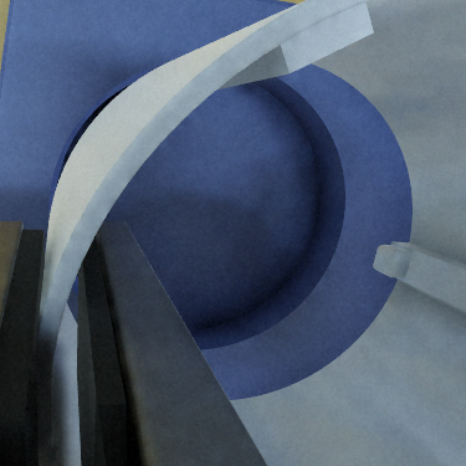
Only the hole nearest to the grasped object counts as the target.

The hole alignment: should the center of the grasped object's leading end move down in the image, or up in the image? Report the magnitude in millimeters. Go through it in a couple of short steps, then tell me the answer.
Leading end at (233, 246), hole at (193, 214)
Gap along the axis ≈ 35.8 mm
Pushed straight in, it lands at (205, 223)
Its miss has a component of 9.3 px down in the image
Scale that way ≈ 3.43 px/mm
Offset = 9.3 / 3.43 = 2.7 mm
Answer: up, 2.7 mm
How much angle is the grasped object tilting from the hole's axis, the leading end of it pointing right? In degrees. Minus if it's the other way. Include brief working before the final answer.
Leading end at (233, 246)
50 mm back along its center line: (364, 349)
If it were straight, that would be at (327, 320)
The difference has a component of 42.1 px right
At about 8.3 px/mm, that's 42.1 / 8.3 = 5.1 mm
Its rear end leans asin(5.1 / 50) = 6° that way, so its leading end points left
Answer: -6
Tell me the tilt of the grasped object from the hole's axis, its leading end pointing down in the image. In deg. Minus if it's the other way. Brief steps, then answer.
Leading end at (233, 246)
50 mm back along its center line: (364, 349)
If it were straight, that would be at (327, 320)
The difference has a component of 29.2 px down in the image
At about 7.6 px/mm, that's 29.2 / 7.6 = 3.8 mm
Its rear end leans asin(3.8 / 50) = 4° that way, so its leading end points up in the image
Answer: -4
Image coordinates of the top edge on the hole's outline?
(201, 58)
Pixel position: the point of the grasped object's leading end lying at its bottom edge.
(217, 407)
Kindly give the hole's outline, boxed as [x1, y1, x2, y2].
[49, 58, 345, 350]
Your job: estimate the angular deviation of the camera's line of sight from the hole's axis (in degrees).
11°
